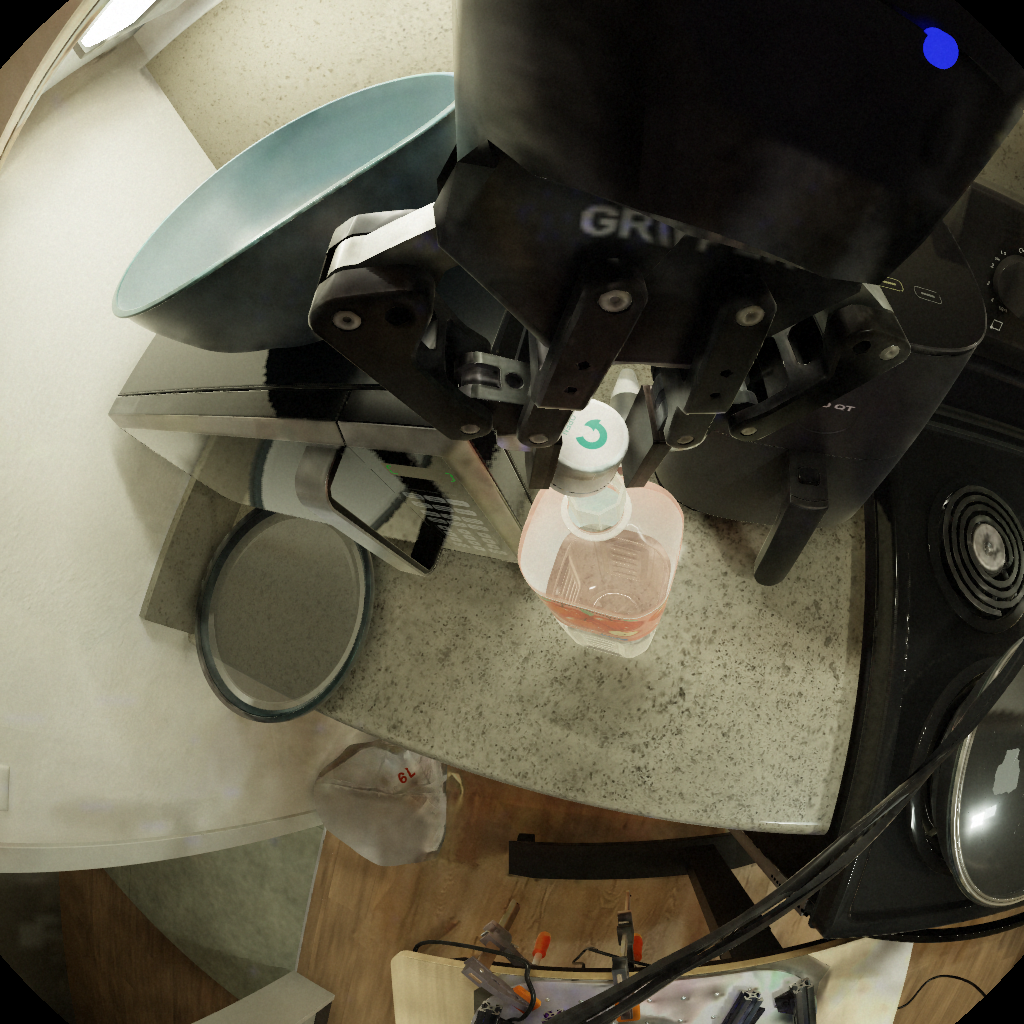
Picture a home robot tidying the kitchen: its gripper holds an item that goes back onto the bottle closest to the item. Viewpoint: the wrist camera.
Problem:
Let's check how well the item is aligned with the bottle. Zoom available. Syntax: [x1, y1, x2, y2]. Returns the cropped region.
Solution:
[500, 390, 670, 560]
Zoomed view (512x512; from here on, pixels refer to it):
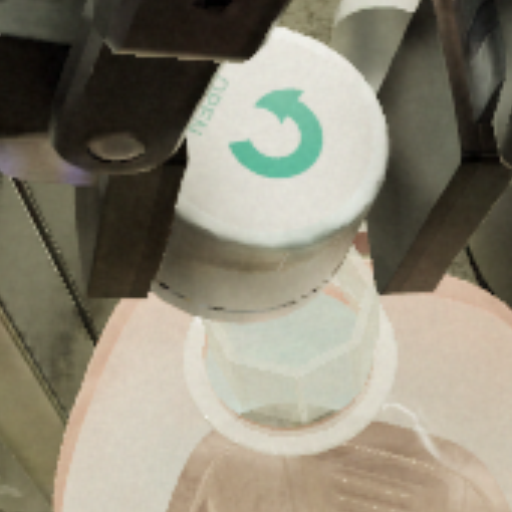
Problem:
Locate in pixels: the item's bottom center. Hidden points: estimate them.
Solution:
(231, 214)
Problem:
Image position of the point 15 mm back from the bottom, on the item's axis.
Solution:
(250, 160)
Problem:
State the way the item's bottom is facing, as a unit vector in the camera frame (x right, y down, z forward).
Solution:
[-0.02, 0.32, 0.95]
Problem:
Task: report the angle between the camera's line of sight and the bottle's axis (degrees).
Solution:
26
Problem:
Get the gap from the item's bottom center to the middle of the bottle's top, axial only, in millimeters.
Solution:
20
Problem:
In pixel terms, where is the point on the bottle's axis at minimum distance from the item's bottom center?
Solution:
(277, 224)
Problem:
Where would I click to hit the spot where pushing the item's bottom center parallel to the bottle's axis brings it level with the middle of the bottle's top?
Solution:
(246, 284)
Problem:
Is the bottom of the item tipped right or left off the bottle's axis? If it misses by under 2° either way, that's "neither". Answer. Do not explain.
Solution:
left
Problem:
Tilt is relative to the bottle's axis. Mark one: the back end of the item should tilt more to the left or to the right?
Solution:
left
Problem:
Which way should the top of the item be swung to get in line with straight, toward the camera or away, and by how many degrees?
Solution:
Away from the camera, 7°
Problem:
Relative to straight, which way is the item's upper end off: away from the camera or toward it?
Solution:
Its upper end is off toward the camera.
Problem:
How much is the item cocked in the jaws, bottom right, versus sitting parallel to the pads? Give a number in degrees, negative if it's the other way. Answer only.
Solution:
0
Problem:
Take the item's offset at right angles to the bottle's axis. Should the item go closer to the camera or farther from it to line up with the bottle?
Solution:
Closer
